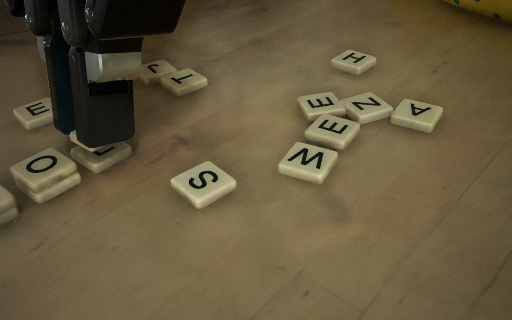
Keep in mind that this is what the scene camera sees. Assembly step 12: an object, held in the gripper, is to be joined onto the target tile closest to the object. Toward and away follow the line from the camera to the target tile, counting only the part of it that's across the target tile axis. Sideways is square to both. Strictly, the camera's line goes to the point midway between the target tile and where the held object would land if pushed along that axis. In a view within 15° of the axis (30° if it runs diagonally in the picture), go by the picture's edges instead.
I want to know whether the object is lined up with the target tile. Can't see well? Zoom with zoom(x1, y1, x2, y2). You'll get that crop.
zoom(70, 100, 180, 210)
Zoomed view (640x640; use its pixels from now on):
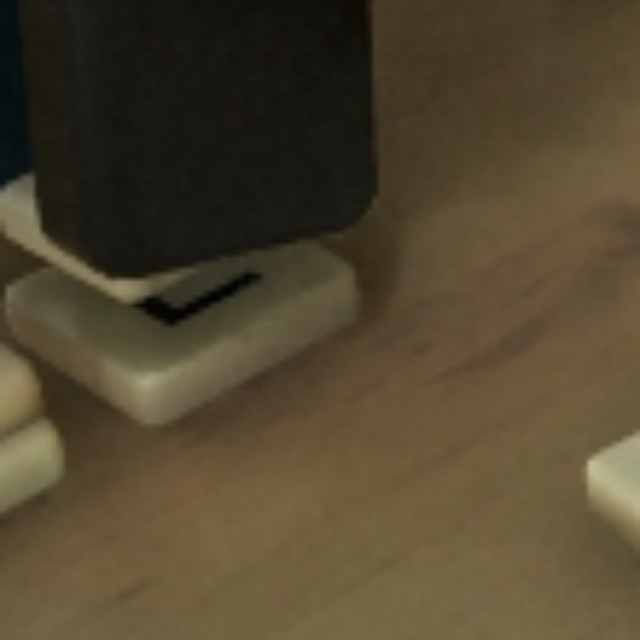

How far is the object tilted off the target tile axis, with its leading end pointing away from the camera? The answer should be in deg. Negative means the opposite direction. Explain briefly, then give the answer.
Leading end at (181, 209)
10 mm back along its center line: (136, 84)
If it were straight, that would be at (150, 87)
The difference has a component of 6.4 px further from the camera
At about 6.89 px/mm, that's 6.4 / 6.89 = 0.9 mm
Its top leans asin(0.9 / 10) = 5° that way, so its leading end points nearer to the camera
Final answer: -5

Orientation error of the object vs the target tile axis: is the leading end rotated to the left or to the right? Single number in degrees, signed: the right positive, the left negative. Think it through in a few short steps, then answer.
Leading end at (181, 209)
10 mm back along its center line: (136, 84)
If it were straight, that would be at (150, 87)
The difference has a component of 12.1 px to the left
At about 15.22 px/mm, that's 12.1 / 15.22 = 0.8 mm
Its top leans asin(0.8 / 10) = 5° that way, so its leading end points to the right
Final answer: 5

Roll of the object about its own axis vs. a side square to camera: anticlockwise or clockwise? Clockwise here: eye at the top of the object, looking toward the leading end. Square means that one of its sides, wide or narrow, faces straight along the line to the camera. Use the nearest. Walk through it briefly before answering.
Across its leading end, its midline runs from (62, 270) to (295, 152)
Square to the camera, that would run from (46, 252) to (313, 168)
So it's rolled about 22° anticlockwise
Final answer: anticlockwise

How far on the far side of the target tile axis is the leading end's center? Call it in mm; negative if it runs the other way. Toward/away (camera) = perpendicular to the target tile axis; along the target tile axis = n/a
-3.8

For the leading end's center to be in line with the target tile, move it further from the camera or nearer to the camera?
further

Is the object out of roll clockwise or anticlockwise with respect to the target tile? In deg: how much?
3 degrees clockwise
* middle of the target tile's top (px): (177, 275)
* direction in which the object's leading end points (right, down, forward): [0.14, 0.84, 0.53]
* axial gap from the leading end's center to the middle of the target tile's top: 7.5 mm
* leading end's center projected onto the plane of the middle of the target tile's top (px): (204, 297)
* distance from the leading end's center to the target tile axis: 4.0 mm
